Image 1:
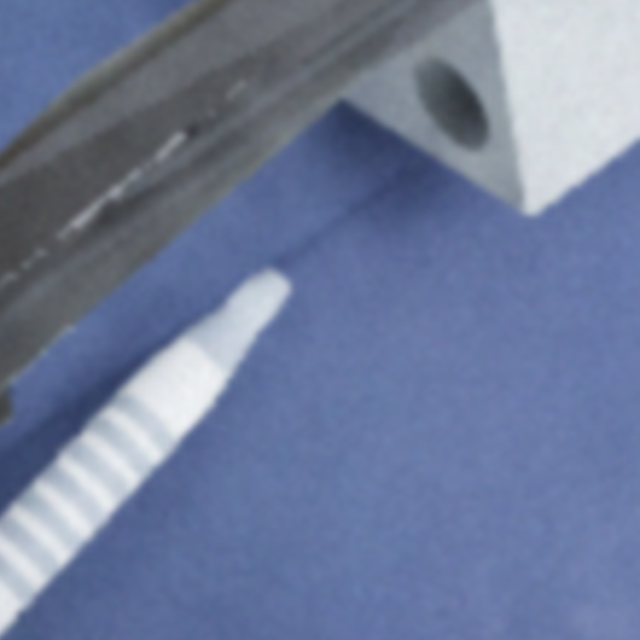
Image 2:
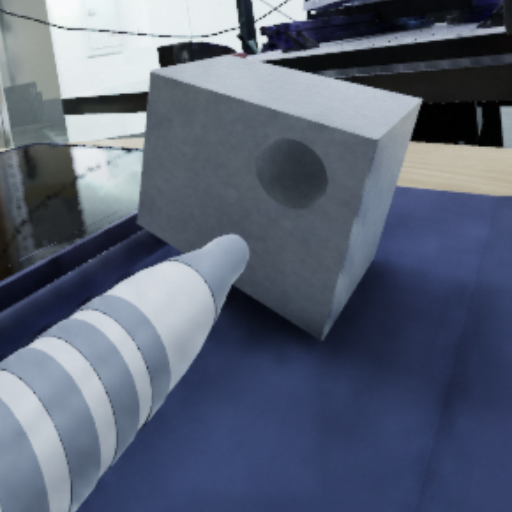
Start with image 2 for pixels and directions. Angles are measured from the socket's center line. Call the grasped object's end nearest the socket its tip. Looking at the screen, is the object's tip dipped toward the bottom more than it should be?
Yes

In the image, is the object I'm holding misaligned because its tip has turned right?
No

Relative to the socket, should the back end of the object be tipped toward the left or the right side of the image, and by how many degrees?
Toward the left side, 7 degrees

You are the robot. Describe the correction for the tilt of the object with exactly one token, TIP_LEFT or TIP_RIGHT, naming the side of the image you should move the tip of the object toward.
TIP_RIGHT

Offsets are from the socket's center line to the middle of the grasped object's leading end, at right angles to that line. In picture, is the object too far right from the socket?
Yes
